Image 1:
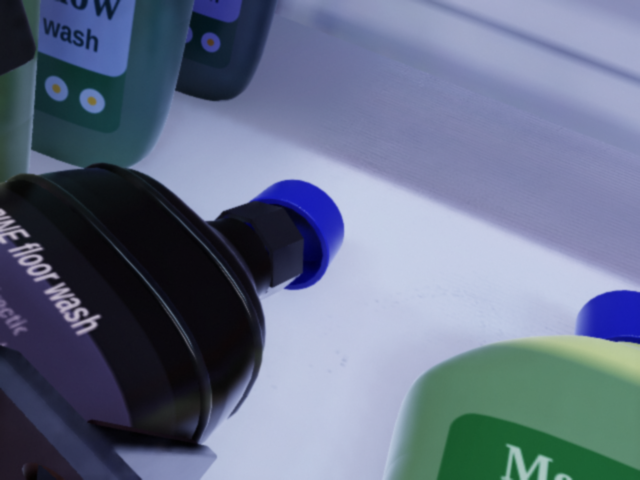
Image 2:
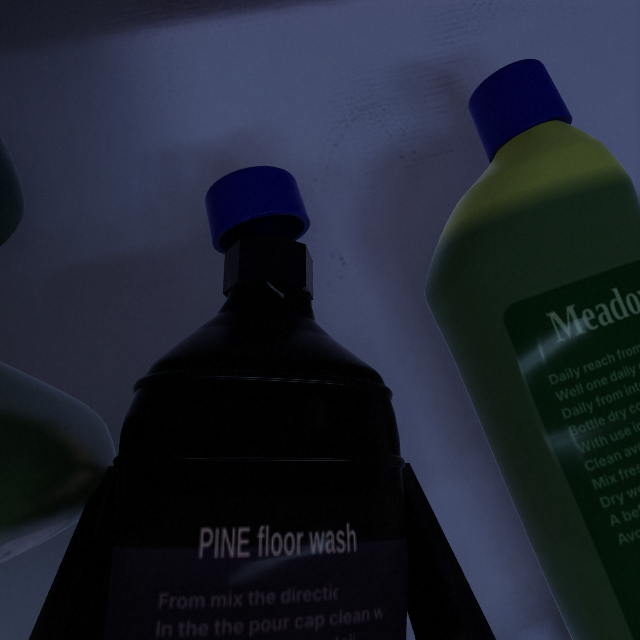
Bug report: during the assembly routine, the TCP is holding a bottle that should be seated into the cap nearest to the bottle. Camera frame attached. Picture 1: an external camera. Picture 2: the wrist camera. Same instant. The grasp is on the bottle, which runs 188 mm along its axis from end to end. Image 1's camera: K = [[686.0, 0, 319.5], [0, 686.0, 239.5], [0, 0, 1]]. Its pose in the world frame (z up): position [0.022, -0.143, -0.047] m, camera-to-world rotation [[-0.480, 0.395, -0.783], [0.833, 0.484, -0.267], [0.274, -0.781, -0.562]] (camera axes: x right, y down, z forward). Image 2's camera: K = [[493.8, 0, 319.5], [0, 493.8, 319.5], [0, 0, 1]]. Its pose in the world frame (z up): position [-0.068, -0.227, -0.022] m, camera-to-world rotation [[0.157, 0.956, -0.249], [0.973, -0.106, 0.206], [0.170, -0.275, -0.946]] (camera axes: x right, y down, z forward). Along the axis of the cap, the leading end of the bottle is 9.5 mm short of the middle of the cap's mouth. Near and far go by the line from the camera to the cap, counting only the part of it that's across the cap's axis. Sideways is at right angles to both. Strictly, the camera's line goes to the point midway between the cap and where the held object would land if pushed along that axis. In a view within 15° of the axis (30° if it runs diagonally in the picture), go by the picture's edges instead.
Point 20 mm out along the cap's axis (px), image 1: (249, 278)
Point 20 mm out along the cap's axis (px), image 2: (277, 293)
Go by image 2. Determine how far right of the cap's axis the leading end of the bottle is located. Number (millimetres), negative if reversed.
0.6
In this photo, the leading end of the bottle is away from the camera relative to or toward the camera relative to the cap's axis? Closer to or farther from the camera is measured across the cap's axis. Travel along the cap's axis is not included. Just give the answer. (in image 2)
Toward
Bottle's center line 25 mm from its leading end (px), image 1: (208, 270)
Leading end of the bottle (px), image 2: (269, 256)
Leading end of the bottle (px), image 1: (268, 245)
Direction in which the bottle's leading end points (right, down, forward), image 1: [0.59, -0.26, 0.77]
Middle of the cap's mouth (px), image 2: (262, 235)
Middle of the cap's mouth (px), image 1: (279, 245)
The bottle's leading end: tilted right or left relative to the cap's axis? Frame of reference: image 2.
Right
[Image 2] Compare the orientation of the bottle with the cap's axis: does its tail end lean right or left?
Left
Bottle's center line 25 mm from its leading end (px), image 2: (267, 332)
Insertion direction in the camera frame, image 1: [0.39, -0.47, 0.79]
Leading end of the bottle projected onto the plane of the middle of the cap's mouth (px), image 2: (262, 228)
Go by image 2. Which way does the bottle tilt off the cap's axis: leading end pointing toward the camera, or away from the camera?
Away
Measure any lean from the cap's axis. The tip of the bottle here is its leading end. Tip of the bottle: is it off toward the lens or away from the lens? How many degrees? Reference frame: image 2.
Away from the lens, 9°
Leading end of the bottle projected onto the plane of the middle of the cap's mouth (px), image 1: (282, 230)
